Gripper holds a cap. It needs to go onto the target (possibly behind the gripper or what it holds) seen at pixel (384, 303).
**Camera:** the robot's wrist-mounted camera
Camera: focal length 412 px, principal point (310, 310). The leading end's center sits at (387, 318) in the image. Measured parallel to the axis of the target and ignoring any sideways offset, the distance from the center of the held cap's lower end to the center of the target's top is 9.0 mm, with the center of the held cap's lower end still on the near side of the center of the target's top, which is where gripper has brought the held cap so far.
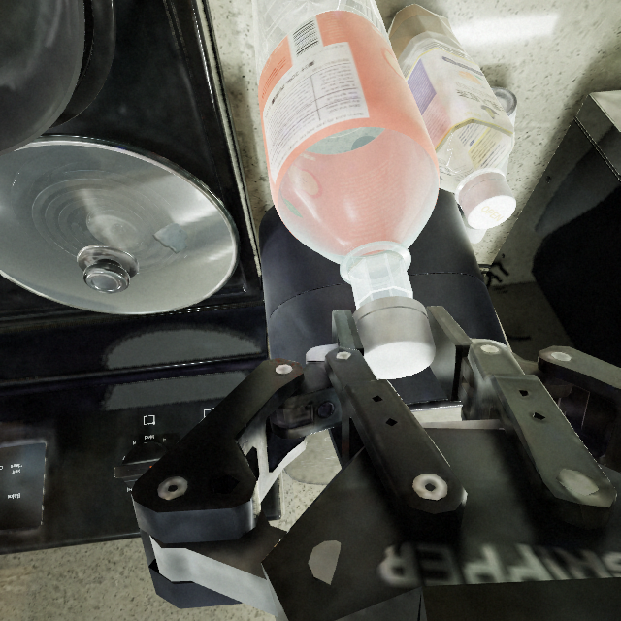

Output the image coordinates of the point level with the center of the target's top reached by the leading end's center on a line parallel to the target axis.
(383, 300)

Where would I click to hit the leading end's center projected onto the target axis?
(388, 322)

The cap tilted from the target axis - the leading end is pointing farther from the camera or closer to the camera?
Farther

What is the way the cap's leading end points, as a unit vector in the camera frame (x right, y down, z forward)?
[-0.06, -0.80, 0.60]

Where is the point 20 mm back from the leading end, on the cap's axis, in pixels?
(396, 361)

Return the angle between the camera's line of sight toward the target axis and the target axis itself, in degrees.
59°

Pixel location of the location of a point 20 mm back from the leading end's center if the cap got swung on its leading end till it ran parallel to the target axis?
(398, 363)

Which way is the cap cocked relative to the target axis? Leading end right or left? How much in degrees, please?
Right, 1°
